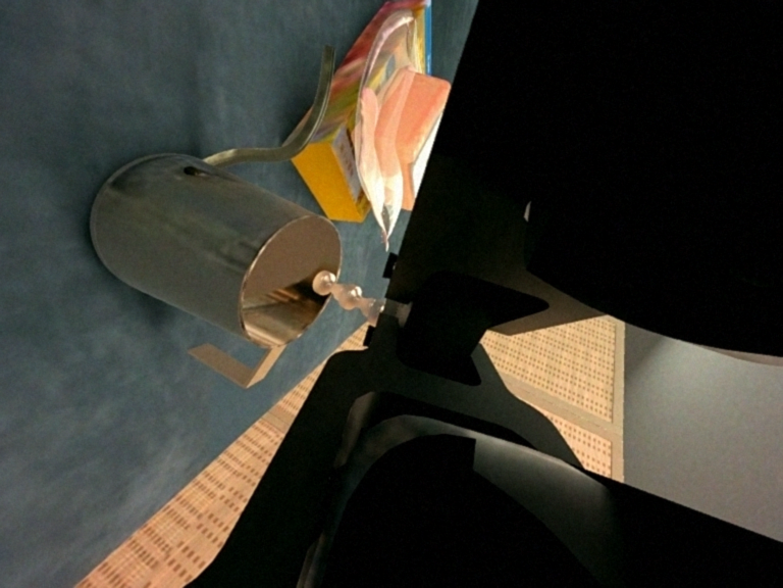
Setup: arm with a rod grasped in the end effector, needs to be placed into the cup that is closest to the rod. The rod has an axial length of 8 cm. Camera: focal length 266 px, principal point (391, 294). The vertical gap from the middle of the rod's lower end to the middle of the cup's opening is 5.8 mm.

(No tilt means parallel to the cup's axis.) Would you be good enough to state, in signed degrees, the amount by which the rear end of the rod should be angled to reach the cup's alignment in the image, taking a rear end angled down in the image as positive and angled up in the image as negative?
-3°

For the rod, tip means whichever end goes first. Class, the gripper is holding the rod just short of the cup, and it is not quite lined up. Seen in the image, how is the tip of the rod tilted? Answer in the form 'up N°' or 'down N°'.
up 3°

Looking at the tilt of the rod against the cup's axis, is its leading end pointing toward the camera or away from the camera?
Away

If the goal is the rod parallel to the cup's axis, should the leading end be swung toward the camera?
Yes

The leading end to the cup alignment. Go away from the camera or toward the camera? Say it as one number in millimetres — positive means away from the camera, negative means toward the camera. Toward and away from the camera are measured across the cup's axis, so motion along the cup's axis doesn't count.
-4.3
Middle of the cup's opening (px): (301, 284)
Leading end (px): (320, 281)
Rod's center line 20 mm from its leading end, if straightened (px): (356, 297)
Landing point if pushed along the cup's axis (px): (311, 276)
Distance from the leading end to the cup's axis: 6.8 mm
